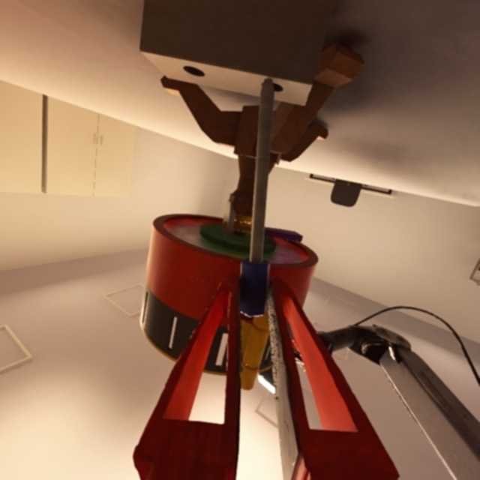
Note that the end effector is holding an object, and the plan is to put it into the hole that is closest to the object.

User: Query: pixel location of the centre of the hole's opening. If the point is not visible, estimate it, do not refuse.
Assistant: [272, 87]

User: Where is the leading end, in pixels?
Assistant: [268, 80]

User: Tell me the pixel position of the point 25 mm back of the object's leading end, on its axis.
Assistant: [263, 155]

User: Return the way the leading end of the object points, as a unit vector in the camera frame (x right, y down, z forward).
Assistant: [0.05, -0.98, -0.21]

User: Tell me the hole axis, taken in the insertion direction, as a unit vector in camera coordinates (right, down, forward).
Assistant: [0.22, -0.94, -0.25]

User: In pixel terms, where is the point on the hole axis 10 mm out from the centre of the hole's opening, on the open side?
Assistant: [265, 115]

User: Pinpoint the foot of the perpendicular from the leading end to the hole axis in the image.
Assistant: [271, 90]

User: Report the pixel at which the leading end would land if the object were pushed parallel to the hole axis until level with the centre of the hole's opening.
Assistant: [269, 76]

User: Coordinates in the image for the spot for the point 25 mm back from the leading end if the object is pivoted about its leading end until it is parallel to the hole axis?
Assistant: [251, 154]

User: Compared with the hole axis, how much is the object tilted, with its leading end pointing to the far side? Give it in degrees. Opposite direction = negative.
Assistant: 2.5

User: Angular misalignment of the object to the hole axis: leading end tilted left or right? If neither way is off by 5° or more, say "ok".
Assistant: left

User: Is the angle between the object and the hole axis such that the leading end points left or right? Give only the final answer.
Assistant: left

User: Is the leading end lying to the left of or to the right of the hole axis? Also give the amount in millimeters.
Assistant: 2.0 mm left

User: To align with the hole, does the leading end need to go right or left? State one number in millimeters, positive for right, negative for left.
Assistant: 2.0

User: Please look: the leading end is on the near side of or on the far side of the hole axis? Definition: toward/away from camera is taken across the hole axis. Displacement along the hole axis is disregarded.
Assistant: near side

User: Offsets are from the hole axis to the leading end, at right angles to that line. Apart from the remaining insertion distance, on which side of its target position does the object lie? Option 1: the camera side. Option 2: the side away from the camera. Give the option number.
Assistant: 1
